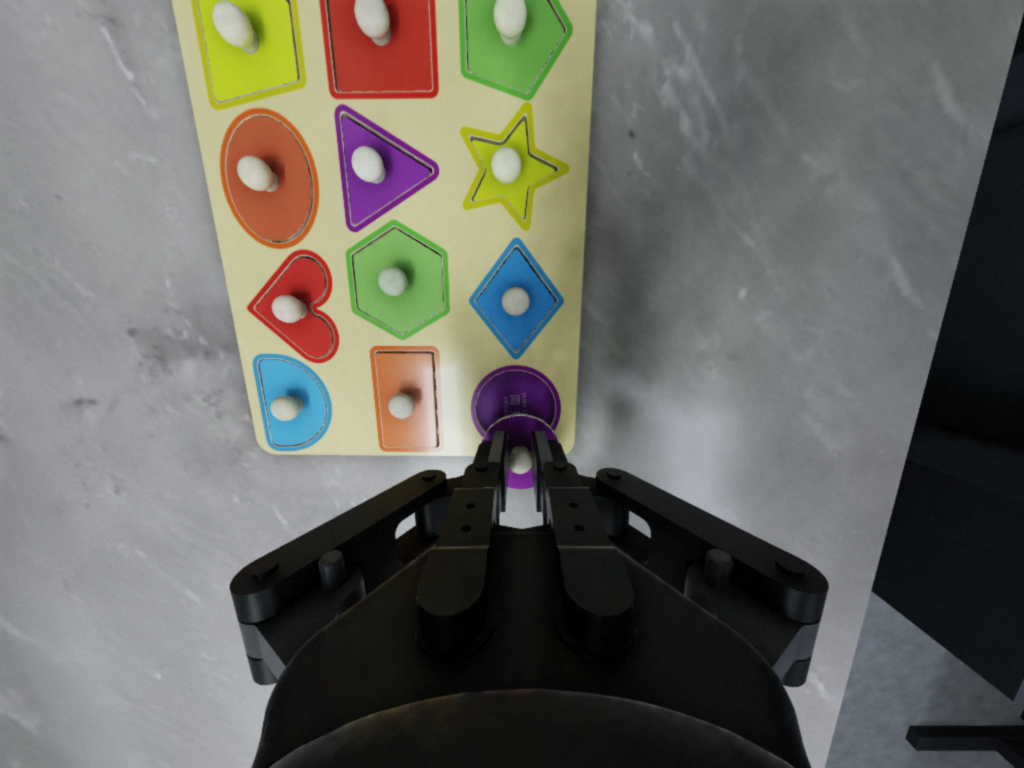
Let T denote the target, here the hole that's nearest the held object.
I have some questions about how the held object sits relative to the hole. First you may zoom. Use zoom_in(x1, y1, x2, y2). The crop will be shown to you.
zoom_in(390, 290, 660, 560)
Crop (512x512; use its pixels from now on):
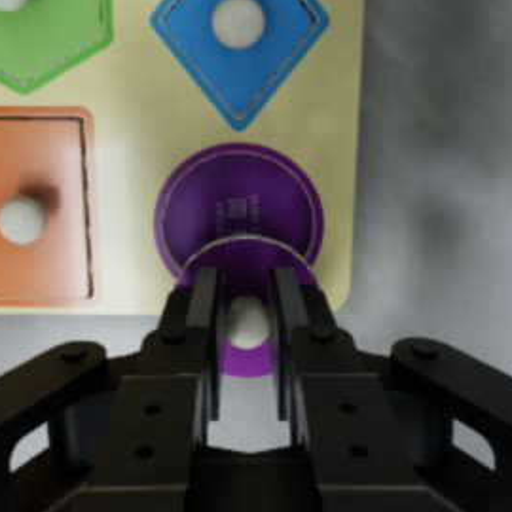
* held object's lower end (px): (246, 305)
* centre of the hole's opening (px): (238, 226)
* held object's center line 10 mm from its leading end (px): (246, 322)
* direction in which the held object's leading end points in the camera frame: [0.03, -0.24, 0.97]
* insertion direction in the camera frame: [0.02, -0.22, 0.98]
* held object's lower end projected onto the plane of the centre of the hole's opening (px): (246, 295)
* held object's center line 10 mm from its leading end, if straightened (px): (246, 321)

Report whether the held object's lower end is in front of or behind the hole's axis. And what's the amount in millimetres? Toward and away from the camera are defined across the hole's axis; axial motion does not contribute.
21.0 mm behind
